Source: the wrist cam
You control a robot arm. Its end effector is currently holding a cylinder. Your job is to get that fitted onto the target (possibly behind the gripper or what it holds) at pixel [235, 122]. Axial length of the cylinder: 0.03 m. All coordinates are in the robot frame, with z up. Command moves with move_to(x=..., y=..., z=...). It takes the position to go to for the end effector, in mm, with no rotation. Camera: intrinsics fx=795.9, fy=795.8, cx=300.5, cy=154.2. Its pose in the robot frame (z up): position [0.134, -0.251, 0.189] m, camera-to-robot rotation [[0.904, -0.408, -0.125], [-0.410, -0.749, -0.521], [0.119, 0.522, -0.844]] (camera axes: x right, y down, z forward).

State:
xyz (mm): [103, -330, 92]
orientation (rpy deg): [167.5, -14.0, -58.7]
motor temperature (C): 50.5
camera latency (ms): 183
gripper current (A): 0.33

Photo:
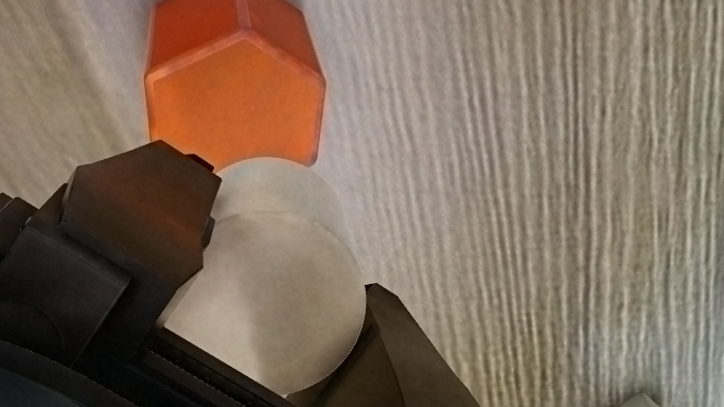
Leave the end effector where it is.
move_to(x=103, y=-330, z=92)
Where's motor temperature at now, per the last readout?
50.5 C
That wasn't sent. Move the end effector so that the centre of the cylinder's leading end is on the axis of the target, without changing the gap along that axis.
move_to(x=101, y=-326, z=92)
